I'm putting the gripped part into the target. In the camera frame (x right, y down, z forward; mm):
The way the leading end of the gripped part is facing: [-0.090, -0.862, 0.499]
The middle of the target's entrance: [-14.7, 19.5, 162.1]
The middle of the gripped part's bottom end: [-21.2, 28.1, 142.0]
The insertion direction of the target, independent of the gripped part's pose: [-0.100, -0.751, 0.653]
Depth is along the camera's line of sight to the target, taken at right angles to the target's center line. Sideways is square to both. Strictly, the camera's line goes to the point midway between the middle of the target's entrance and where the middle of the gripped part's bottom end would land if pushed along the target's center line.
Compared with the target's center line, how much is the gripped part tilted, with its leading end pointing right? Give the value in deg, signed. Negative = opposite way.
0

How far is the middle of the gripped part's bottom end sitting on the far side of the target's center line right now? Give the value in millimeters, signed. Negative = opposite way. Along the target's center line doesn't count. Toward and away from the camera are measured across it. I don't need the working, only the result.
-9

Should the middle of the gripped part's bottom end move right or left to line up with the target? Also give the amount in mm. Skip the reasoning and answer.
9 mm right

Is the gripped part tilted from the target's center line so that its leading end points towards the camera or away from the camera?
towards
